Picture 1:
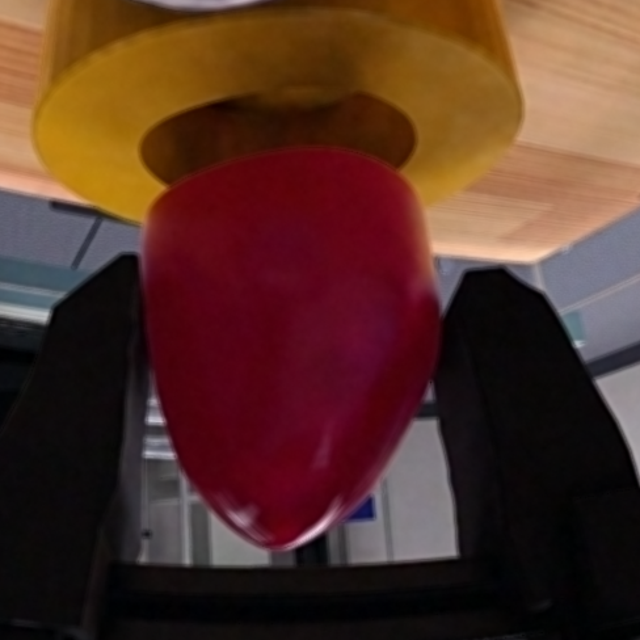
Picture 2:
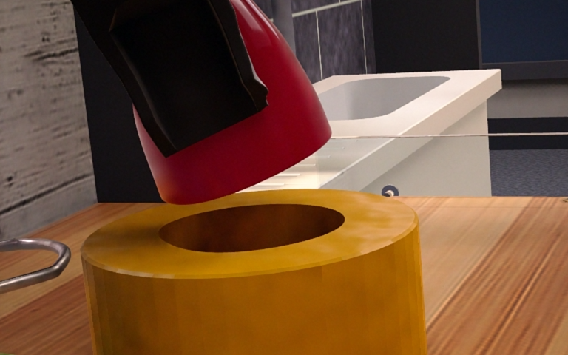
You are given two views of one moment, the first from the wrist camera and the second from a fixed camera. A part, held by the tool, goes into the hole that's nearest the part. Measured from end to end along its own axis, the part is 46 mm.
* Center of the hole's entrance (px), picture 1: [279, 155]
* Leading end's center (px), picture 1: [285, 238]
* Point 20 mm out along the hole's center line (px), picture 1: [287, 277]
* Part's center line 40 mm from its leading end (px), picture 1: [300, 492]
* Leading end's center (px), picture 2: [244, 167]
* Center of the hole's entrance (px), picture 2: [249, 226]
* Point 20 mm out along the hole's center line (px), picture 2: [240, 139]
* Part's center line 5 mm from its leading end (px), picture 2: [236, 146]
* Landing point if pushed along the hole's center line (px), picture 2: [250, 225]
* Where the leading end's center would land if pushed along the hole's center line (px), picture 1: [280, 156]
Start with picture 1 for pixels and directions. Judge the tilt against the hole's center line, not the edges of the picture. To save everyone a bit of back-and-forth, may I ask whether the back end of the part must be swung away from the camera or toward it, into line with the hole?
Away
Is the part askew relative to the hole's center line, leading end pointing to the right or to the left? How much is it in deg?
0°
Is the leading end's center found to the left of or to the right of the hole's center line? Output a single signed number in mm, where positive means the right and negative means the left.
0.2
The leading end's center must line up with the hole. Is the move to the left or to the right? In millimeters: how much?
Left, 0.2 mm
